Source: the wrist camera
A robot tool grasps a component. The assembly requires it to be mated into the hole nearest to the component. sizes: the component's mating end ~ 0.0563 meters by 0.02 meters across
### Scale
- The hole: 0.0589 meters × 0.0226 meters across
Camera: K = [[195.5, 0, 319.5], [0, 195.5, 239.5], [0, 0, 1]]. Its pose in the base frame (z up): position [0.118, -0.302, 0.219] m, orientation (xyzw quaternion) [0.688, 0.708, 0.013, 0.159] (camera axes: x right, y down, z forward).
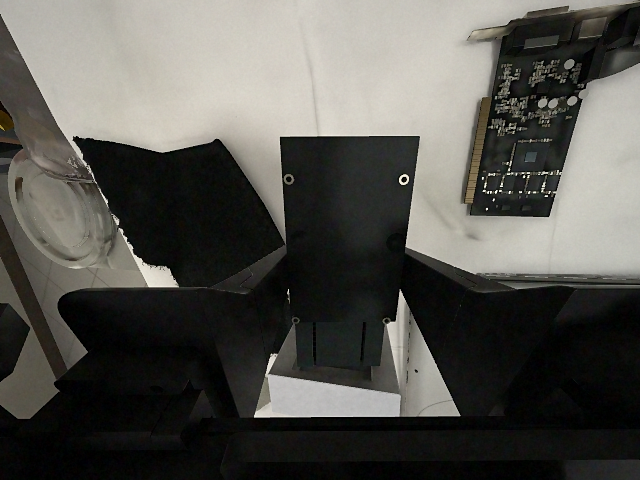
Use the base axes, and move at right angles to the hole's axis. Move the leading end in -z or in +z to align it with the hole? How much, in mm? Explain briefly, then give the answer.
Move right ≈ -3.6 mm, along [-0.05, 0.99, -0.16]
Move away from the camera ≈ 5.1 mm, along [0.01, -0.16, -0.99]
z: -3.6 × -0.16 + 5.1 × -0.99 = -4.5 mm
So: -z, 4.5 mm

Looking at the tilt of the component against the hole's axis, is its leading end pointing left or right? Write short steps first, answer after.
Leading end at [337, 353]
50 mm back along its center line: [339, 293]
If it were straight, that would be at [335, 291]
The difference has a component of 3.0 px right
At about 1.52 px/mm, that's 3.0 / 1.52 = 2.0 mm
Its tail end leans asin(2.0 / 50) = 2° that way, so its leading end points left
So: Left

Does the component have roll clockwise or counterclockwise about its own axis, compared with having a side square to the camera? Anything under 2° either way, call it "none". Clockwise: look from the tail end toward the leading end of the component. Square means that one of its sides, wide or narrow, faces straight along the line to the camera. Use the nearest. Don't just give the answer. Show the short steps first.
Across its leading end, its midline runs from [298, 354] to [376, 353]
Square to the camera, that would run from [299, 350] to [377, 357]
So it's rolled about 7° counterclockwise
So: Counterclockwise

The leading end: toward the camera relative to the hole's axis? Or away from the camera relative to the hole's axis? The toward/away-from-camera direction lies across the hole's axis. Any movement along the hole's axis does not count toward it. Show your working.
Leading end at [337, 353], hole at [332, 361]
Gap along the axis ≈ 12.5 mm
Pushed straight in, it lands at [337, 367]
Its miss has a component of 5.8 px toward the camera
Scale that way ≈ 1.13 px/mm
Offset = 5.8 / 1.13 = 5.1 mm
So: Toward

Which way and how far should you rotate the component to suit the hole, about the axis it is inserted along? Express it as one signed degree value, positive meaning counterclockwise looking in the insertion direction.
-12°

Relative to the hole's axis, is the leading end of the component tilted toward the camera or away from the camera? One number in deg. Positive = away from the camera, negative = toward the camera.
4

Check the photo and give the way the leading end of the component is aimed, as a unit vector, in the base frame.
[1.00, 0.00, -0.06]

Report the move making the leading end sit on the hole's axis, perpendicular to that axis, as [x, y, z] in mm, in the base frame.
[0.2, -4.4, -4.5]

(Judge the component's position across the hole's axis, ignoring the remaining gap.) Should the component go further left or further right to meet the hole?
left
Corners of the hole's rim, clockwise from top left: [300, 346], [371, 355], [373, 381], [291, 369]
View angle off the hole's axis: 44°
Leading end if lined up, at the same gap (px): [332, 348]
